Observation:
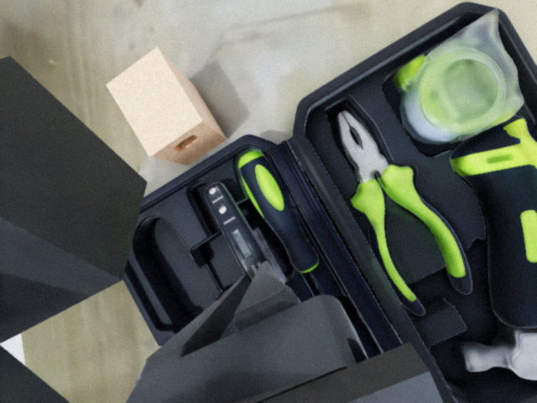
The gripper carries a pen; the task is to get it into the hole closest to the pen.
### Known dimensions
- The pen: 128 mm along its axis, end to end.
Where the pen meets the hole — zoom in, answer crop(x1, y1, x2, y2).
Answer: crop(130, 110, 310, 290)
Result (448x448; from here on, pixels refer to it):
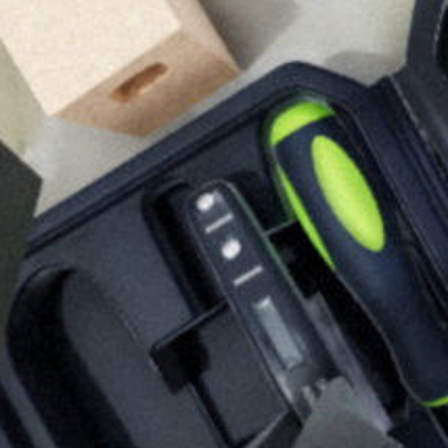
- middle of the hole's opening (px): (140, 83)
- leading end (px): (204, 188)
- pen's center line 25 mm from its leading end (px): (247, 266)
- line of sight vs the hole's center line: 69 deg
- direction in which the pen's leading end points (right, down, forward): [-0.50, -0.85, 0.16]
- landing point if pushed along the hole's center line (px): (143, 87)
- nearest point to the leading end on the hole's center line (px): (203, 186)
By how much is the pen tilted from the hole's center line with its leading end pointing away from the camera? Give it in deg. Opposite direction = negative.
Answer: 8
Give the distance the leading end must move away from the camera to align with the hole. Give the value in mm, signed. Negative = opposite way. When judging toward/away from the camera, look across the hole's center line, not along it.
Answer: -4
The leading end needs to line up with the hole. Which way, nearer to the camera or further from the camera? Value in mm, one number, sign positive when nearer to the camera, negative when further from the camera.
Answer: 4
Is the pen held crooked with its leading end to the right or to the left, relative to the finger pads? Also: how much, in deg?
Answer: 4 deg left
